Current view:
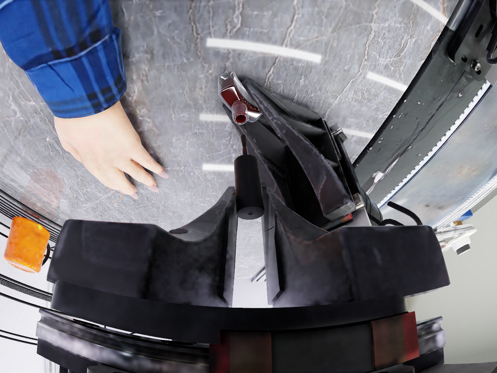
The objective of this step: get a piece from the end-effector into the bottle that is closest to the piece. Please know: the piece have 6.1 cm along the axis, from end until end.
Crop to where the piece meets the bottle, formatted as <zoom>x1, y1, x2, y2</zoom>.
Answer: <zoom>200, 100, 300, 200</zoom>
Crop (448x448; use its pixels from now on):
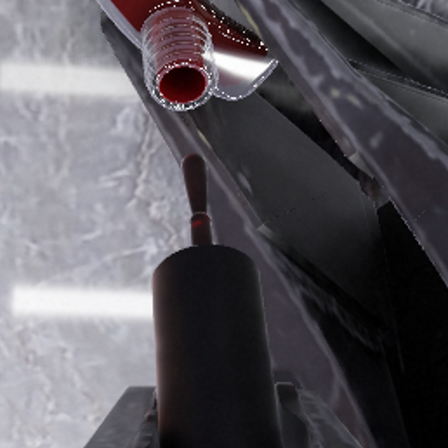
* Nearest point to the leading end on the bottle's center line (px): (188, 143)
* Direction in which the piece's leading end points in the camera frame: [-0.08, -0.81, 0.58]
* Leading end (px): (193, 159)
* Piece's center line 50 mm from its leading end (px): (218, 432)
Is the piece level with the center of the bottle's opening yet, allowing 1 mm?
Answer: No
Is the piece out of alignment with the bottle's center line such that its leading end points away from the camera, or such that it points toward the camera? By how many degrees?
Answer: Away, 1°
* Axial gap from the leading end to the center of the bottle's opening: 14.3 mm
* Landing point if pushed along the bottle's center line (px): (187, 101)
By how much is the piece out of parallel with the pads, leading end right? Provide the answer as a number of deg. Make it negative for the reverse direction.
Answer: -4
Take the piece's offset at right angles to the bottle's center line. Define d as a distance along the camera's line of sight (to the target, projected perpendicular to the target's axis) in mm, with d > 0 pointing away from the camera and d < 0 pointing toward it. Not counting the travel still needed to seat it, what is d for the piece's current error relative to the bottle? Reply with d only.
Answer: 3.4
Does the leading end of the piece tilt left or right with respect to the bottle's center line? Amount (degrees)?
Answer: Right, 1°
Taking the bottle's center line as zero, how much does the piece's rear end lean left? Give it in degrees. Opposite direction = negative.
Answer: 1
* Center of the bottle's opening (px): (182, 85)
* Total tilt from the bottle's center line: 1°
